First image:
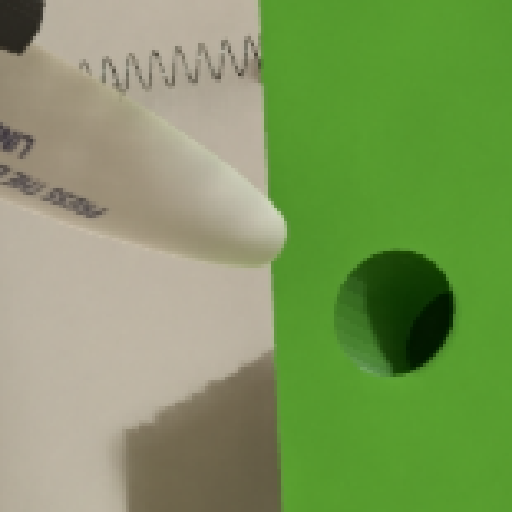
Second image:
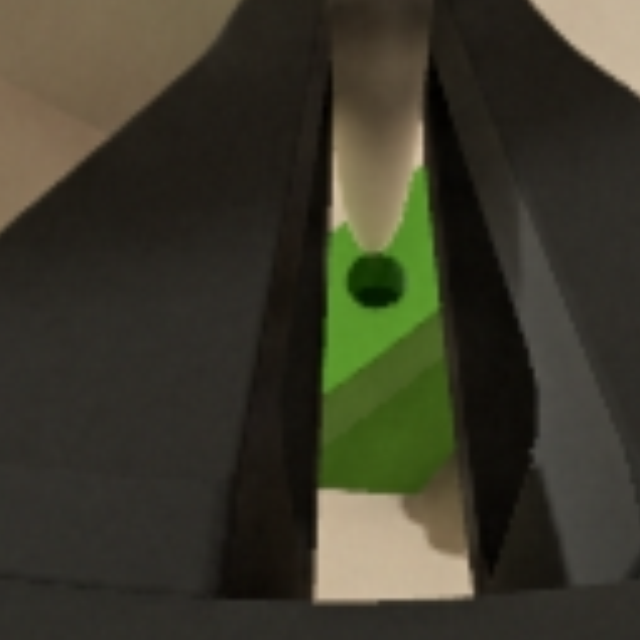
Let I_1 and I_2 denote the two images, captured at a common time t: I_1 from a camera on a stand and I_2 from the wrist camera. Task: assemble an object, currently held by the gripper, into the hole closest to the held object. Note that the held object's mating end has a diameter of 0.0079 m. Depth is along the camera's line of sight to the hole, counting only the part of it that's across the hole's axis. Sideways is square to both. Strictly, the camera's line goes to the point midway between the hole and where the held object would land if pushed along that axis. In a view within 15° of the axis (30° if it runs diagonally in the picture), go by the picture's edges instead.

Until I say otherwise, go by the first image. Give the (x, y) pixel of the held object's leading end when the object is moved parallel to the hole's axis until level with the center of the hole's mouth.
(378, 295)
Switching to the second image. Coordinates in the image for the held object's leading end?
(372, 238)
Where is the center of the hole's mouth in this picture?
(376, 281)
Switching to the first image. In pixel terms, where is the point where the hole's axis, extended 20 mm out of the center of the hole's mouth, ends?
(292, 263)
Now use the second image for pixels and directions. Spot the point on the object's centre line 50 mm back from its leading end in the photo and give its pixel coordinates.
(377, 79)
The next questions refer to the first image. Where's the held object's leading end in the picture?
(258, 236)
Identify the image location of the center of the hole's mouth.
(393, 312)
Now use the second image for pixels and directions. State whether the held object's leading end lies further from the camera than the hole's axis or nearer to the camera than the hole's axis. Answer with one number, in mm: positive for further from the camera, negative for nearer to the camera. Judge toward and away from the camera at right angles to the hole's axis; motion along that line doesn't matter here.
-1.8
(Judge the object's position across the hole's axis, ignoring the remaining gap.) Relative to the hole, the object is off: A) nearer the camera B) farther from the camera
A
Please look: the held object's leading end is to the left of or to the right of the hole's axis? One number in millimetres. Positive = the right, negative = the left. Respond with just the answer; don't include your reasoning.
-0.4
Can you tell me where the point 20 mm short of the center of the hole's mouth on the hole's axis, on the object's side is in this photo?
(375, 235)
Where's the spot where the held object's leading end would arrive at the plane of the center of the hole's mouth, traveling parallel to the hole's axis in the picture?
(373, 291)
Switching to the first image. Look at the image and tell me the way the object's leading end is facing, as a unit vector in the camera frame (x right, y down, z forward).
[0.51, 0.10, 0.86]
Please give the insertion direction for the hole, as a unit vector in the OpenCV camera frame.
[0.47, 0.09, 0.88]
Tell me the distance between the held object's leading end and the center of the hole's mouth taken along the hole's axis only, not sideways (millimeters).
23.2 mm
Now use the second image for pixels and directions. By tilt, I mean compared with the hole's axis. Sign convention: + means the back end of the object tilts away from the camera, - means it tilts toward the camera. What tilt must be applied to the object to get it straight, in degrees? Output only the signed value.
+2.7
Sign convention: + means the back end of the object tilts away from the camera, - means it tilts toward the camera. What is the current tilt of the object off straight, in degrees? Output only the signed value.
-2.7
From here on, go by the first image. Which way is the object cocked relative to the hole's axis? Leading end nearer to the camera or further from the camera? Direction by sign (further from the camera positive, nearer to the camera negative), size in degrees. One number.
-2.8
